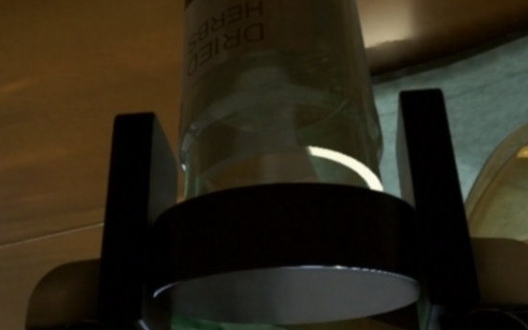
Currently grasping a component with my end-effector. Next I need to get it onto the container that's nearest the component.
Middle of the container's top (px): (283, 207)
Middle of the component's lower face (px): (284, 226)
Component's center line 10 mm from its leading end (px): (287, 286)
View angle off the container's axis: 56.5 deg
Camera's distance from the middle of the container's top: 15.5 cm
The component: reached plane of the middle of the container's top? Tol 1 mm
No
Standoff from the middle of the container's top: 13.1 mm
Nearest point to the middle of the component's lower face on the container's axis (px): (288, 269)
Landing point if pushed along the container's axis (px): (280, 163)
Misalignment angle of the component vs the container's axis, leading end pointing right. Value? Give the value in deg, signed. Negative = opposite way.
0.8
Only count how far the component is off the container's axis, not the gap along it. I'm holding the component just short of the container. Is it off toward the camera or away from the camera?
It's off toward the camera.
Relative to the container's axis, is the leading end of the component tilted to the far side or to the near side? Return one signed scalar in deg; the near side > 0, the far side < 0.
15.6
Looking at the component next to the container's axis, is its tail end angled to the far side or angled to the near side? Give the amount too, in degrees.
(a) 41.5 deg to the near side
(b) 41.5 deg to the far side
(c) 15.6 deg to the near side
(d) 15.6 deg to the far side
d
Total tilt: 15.6 deg
